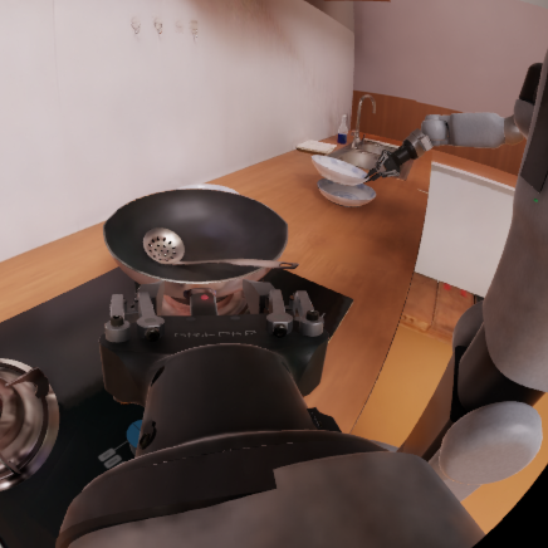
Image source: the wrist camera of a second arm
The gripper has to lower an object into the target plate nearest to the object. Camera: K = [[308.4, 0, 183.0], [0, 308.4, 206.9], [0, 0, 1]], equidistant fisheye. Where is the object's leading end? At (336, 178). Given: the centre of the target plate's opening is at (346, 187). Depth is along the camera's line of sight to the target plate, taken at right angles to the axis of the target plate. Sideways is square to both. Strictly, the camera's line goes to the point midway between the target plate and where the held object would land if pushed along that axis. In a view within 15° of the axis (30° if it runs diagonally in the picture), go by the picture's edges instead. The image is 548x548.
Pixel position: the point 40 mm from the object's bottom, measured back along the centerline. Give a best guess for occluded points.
(340, 166)
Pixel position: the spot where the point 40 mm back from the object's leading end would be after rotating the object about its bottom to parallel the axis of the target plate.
(338, 166)
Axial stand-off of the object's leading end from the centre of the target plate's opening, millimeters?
Unclear from this far: roughly 0 to 39 mm. A closer look would help.
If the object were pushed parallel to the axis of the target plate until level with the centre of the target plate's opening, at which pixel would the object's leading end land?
(335, 185)
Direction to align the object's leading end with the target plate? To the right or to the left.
Right
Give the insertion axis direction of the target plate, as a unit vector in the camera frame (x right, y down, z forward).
[0.02, 0.91, 0.41]
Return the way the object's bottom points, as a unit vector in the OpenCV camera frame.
[-0.15, 0.89, 0.44]
